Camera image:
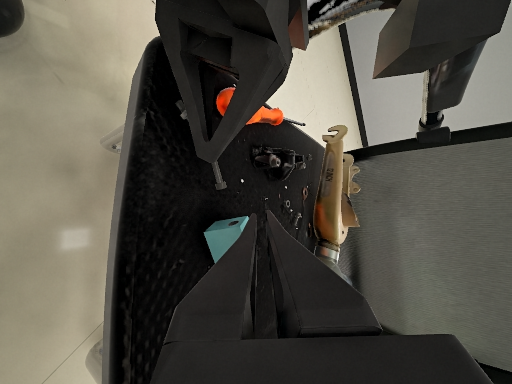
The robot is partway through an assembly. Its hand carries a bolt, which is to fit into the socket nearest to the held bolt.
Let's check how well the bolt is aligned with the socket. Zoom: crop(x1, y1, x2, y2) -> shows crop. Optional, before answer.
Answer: crop(170, 130, 270, 230)
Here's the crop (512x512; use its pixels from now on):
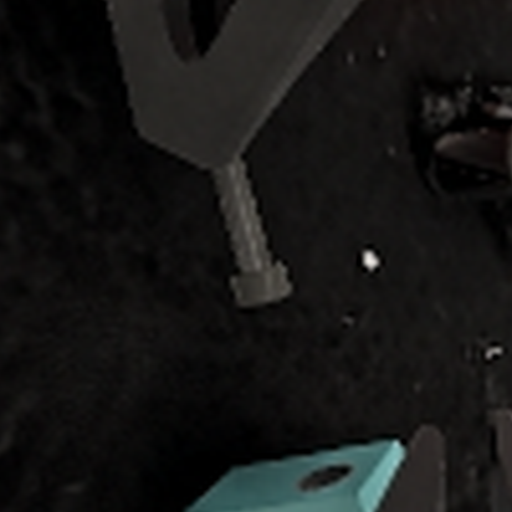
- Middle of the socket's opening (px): (325, 476)
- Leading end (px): (266, 301)
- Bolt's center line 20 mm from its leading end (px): (230, 175)
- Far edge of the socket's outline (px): (322, 468)
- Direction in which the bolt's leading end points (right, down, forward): [0.23, 0.95, 0.21]
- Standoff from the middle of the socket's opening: 30.4 mm
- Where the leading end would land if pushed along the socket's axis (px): (323, 478)
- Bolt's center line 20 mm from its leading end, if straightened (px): (225, 177)
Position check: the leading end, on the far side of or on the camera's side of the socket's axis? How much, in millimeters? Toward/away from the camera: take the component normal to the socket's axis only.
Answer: Unclear from this view: probably between 3.0 mm to the camera's side and 8.0 mm to the far side. I'd look again from closer, or from another side.
